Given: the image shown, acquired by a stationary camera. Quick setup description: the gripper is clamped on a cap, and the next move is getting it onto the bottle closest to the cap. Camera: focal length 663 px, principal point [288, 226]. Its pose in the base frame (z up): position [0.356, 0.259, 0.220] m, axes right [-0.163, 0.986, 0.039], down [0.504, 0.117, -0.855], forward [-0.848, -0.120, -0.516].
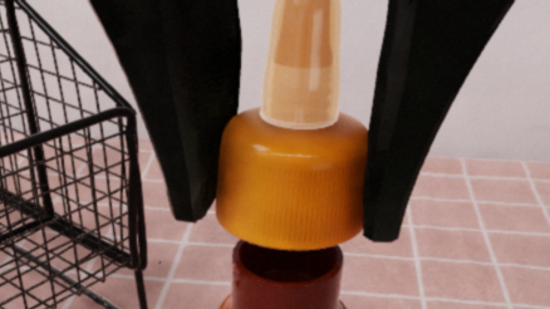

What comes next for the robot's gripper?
Tilt the cap's back end 4° closer to the camera, pivoting on its lower end. Then push it straight on.
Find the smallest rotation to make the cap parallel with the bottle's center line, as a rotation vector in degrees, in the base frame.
[0, 4, 0]
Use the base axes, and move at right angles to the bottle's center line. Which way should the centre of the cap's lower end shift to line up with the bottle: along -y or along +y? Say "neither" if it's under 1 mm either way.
neither
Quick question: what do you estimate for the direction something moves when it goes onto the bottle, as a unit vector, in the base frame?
[0.00, 0.00, -1.00]
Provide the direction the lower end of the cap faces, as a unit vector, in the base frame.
[0.06, 0.00, -1.00]
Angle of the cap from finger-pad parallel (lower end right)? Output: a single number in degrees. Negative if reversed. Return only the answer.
0
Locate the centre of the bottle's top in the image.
[288, 253]
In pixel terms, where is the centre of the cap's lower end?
[291, 214]
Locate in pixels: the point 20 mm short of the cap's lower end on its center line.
[296, 124]
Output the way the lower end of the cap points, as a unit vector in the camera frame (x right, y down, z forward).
[-0.05, 0.89, 0.46]
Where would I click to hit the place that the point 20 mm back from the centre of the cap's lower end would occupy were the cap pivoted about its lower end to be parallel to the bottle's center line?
[295, 126]
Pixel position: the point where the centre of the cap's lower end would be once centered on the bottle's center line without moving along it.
[289, 214]
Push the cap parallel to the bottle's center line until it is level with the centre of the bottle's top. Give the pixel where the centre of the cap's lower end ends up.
[289, 253]
